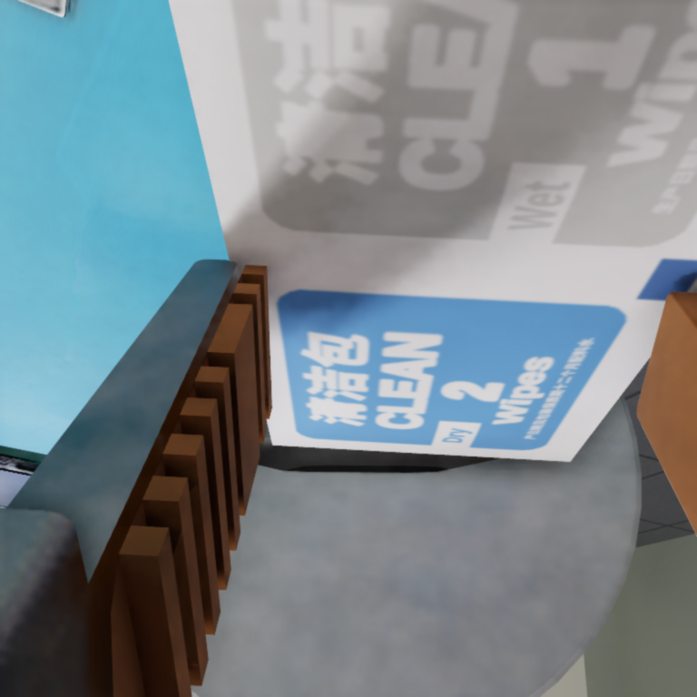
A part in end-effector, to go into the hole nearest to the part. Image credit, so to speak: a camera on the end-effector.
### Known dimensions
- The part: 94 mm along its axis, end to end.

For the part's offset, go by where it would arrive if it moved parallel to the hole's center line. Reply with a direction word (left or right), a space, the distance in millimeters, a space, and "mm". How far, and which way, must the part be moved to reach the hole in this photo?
left 9.2 mm
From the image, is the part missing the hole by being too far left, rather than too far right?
No
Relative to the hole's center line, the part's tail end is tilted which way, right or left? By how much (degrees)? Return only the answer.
right, 8°
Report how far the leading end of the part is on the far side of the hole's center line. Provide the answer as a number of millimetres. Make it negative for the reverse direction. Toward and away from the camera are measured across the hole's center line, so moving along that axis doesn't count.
-4.9
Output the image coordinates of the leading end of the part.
(420, 452)
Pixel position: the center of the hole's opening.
(359, 452)
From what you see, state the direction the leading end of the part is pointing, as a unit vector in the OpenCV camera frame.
[0.00, 0.49, 0.87]
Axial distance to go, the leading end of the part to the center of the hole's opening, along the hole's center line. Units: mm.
6.0 mm
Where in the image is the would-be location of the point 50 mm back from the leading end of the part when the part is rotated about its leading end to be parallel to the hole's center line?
(391, 260)
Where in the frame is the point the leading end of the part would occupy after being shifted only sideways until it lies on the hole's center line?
(354, 438)
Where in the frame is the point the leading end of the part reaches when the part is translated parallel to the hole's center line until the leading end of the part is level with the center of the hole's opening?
(422, 466)
